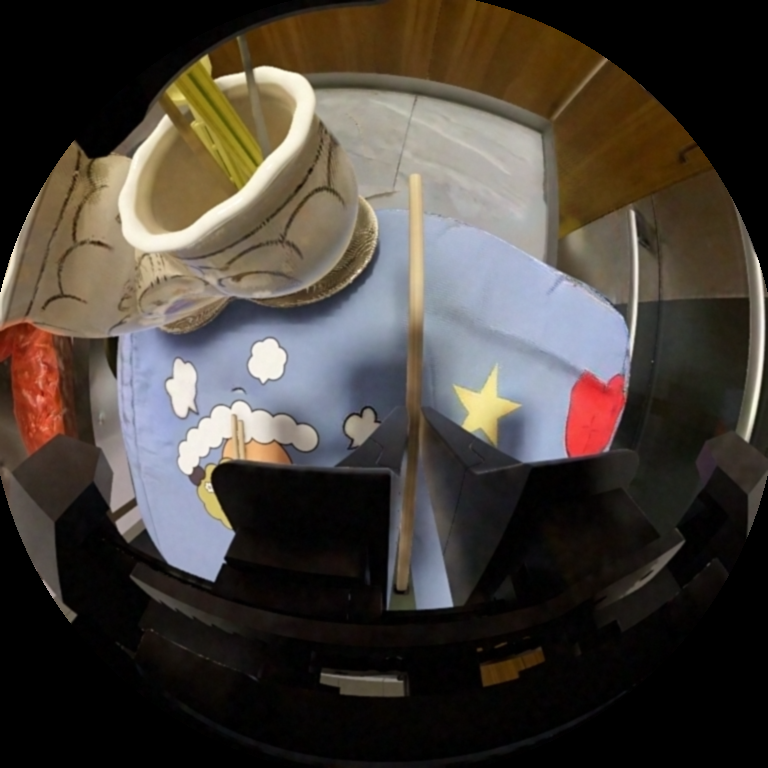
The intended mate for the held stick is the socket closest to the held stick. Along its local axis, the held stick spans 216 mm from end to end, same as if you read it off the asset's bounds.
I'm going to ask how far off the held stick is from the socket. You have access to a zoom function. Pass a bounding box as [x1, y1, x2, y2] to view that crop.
[370, 530, 470, 630]
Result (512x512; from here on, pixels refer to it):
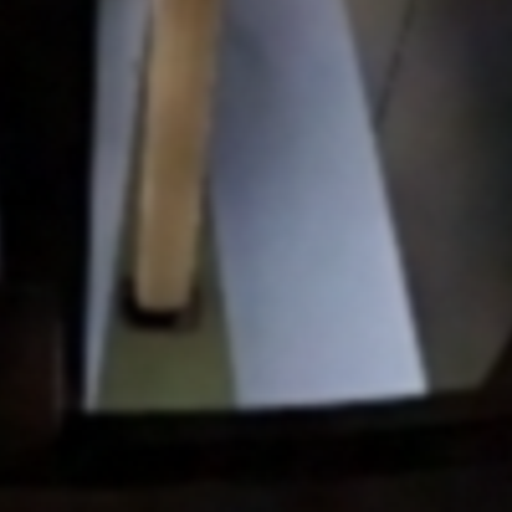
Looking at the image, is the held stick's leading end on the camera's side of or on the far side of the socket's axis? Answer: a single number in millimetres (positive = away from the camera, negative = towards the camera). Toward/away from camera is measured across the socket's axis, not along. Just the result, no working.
0.7
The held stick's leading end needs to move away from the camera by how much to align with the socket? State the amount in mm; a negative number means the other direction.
-0.7
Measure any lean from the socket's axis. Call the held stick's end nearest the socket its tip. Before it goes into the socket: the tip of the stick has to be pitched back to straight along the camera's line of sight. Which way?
Toward the lens
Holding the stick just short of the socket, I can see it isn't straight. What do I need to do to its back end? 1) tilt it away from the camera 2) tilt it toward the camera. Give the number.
1
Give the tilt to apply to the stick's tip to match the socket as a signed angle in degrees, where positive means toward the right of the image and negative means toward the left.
-4°
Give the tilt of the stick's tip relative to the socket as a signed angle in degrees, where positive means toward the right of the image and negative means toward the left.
+4°
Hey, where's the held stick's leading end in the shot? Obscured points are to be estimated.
(162,292)
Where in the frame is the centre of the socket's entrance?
(159,303)
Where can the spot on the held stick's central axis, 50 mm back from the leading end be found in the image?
(182,60)
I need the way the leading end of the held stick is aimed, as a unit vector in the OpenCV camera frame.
[0.00, 0.96, 0.29]
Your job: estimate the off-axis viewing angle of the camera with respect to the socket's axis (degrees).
39°
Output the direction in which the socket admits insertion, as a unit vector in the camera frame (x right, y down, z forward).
[-0.11, 0.98, 0.16]
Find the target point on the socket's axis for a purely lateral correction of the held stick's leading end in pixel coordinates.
(161,296)
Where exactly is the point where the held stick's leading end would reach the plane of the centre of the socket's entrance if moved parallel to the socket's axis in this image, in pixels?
(160,299)
